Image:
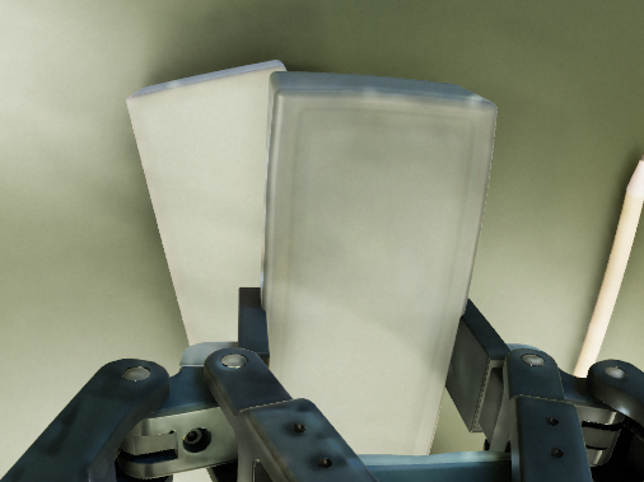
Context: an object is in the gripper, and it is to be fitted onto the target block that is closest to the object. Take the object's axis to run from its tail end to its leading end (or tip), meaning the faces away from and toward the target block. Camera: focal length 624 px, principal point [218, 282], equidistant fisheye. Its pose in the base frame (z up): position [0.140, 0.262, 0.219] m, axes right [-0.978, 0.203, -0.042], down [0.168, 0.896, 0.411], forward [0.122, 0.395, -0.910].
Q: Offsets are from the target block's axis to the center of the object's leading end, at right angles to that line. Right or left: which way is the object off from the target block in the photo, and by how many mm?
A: Right, 29.3 mm
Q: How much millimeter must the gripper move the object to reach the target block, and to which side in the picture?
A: 29.3 mm to the left
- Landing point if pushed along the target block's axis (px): [334, 262]
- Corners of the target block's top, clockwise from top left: [125, 99], [286, 66], [341, 411], [210, 431]
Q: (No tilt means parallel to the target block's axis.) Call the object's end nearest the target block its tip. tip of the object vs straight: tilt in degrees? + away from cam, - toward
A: -2°
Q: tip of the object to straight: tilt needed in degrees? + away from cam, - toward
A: +2°
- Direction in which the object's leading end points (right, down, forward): [0.04, -0.44, 0.90]
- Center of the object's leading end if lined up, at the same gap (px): [244, 304]
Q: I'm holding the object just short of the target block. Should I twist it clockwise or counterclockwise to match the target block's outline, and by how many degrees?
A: Counterclockwise, 13 degrees.
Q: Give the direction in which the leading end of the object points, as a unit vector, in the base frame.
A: [-0.01, -0.03, -1.00]
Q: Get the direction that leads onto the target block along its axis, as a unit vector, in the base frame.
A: [0.00, 0.00, -1.00]
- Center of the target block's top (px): [244, 271]
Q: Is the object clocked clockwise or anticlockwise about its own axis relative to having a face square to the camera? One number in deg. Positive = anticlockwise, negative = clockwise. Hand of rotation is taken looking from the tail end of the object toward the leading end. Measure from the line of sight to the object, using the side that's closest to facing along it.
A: -21
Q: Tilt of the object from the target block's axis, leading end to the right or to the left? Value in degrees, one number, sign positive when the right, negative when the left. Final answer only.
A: 0
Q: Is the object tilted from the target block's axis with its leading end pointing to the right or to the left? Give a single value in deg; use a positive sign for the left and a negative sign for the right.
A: 0
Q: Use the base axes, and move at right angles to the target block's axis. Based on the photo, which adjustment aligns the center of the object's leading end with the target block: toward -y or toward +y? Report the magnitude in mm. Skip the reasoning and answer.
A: -y, 2.4 mm
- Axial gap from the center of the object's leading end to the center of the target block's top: 24.4 mm
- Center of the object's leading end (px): [345, 295]
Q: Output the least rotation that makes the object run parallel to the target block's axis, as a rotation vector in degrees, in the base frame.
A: [2, 0, 0]
